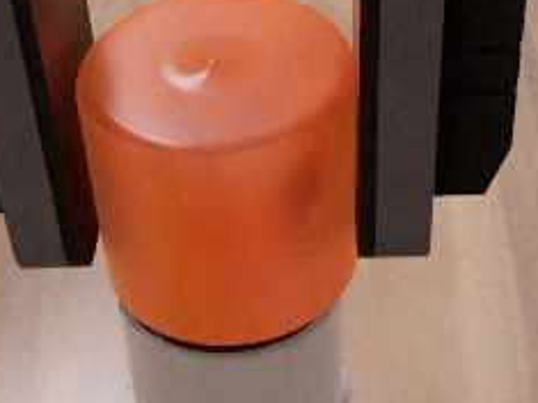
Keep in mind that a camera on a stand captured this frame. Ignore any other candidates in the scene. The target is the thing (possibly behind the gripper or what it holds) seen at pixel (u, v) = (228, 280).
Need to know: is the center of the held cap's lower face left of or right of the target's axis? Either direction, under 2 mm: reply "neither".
neither
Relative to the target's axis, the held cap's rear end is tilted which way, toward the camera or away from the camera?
Toward
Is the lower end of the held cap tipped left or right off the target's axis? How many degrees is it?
Right, 1°
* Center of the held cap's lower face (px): (231, 250)
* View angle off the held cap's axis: 45°
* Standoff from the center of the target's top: 3.8 mm
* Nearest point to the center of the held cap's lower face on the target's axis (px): (226, 253)
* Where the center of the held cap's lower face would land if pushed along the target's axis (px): (233, 278)
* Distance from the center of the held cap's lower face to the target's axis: 0.6 mm
